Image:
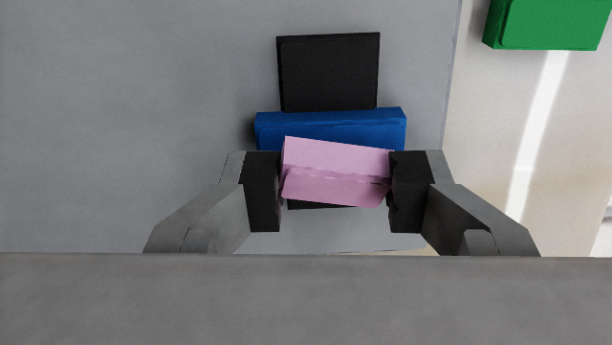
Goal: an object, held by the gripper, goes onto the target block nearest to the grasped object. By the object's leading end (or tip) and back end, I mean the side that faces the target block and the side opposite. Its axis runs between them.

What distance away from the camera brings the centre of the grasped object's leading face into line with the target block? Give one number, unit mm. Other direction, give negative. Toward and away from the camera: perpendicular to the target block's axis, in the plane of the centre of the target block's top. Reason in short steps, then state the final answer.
Leading end at (334, 159), target block at (331, 146)
Gap along the axis ≈ 9.2 mm
Pushed straight on, it lands at (331, 145)
Its miss has a component of 0.9 px toward the camera
Scale that way ≈ 2.81 px/mm
Offset = 0.9 / 2.81 = 0.3 mm
So: +0.3
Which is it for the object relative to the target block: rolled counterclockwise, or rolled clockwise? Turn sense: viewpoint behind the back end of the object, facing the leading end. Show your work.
Across its leading end, its midline runs from (281, 152) to (385, 165)
Matched to the target block, that would run from (281, 158) to (387, 159)
So it's rolled about 12° clockwise
So: clockwise
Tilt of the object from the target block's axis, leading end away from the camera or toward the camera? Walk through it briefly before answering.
Leading end at (334, 159)
10 mm back along its center line: (334, 187)
If it were straight, that would be at (337, 175)
The difference has a component of 12.9 px away from the camera
At about 3.02 px/mm, that's 12.9 / 3.02 = 4.3 mm
Its back end leans asin(4.3 / 10) = 25° that way, so its leading end points toward the camera
So: toward
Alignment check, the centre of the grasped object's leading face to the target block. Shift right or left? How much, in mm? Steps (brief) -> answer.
Leading end at (334, 159), target block at (331, 146)
Gap along the axis ≈ 9.2 mm
Pushed straight on, it lands at (331, 145)
Its miss has a component of 0.9 px right
Scale that way ≈ 3.14 px/mm
Offset = 0.9 / 3.14 = 0.3 mm
So: left, 0.3 mm
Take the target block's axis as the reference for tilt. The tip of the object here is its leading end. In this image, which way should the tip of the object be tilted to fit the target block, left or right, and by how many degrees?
Left, 7 degrees
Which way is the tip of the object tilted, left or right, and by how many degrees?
Right, 7 degrees
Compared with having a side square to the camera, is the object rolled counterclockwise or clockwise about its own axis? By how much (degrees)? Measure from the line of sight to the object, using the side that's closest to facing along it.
clockwise, 14°
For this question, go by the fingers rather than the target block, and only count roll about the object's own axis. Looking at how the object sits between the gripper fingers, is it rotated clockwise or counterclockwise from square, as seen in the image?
Clockwise
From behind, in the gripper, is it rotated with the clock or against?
with
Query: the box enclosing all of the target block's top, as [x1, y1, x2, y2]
[257, 123, 405, 168]
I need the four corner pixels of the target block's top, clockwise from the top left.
(257, 129), (405, 123), (401, 162), (260, 168)
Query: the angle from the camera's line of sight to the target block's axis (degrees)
27°
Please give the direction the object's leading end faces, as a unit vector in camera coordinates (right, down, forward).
[0.03, -0.83, 0.56]
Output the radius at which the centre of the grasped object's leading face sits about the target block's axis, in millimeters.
0.4 mm
